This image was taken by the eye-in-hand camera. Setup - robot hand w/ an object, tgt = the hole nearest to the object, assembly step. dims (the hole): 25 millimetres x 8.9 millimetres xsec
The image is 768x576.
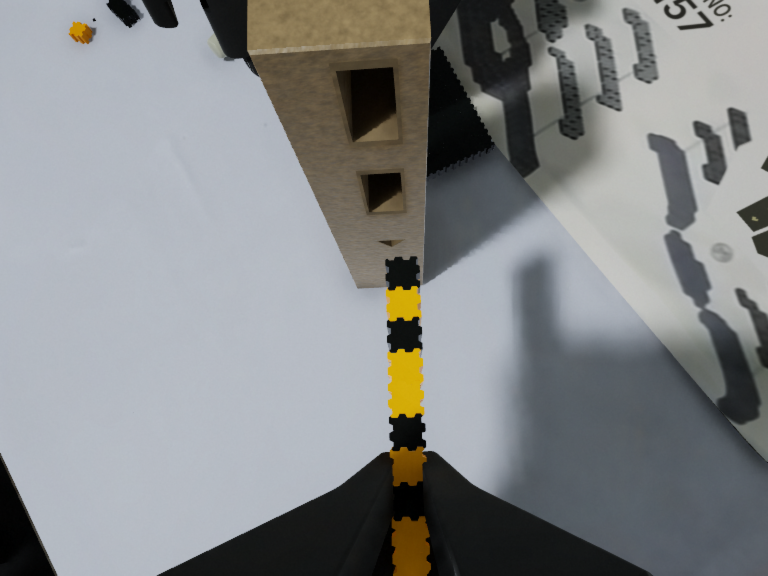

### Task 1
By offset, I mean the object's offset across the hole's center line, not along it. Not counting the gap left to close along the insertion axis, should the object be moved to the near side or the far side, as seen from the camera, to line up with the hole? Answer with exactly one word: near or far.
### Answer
far
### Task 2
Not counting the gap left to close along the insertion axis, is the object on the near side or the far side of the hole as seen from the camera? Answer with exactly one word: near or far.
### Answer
near
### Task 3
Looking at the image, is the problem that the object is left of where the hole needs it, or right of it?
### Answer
It's right of it.
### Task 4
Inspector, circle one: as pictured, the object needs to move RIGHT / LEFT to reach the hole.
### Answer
Left
